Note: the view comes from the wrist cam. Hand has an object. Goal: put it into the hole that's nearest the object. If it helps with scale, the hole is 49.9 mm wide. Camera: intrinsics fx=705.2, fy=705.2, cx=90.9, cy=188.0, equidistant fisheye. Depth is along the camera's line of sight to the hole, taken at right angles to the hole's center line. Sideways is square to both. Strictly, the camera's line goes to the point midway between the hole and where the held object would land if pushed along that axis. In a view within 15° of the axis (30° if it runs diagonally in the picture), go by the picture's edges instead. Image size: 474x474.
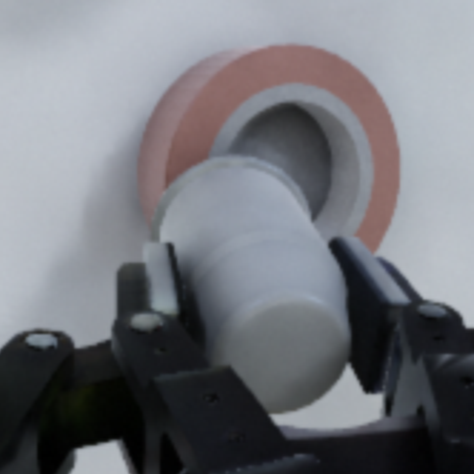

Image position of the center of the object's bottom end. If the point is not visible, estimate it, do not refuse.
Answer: x=230, y=232
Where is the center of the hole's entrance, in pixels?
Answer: x=294, y=182
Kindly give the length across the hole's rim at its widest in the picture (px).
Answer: 161
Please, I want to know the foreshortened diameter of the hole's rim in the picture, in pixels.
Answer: 137
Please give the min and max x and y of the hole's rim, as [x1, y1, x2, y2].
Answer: [220, 101, 360, 260]
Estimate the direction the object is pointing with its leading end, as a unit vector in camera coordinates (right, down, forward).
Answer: [0.03, -0.29, 0.96]
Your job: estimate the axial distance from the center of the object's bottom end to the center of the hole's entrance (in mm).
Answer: 8.8
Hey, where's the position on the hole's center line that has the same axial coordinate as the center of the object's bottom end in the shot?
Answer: x=308, y=186
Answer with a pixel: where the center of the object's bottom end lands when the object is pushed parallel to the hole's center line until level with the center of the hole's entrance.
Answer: x=218, y=226
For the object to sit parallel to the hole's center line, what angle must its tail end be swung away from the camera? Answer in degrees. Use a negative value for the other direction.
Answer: +11
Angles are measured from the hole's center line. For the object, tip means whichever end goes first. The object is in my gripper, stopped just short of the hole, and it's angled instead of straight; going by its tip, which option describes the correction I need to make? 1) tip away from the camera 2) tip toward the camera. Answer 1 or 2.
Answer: 2
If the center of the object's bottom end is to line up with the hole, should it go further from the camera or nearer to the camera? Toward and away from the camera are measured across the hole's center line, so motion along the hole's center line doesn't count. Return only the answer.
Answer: Further
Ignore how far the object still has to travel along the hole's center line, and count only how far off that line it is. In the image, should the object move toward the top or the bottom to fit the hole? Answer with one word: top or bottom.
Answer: top
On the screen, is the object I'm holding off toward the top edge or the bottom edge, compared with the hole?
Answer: bottom
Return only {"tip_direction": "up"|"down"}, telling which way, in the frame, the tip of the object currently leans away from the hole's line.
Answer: {"tip_direction": "up"}
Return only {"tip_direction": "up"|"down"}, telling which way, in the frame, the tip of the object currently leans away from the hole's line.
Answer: {"tip_direction": "up"}
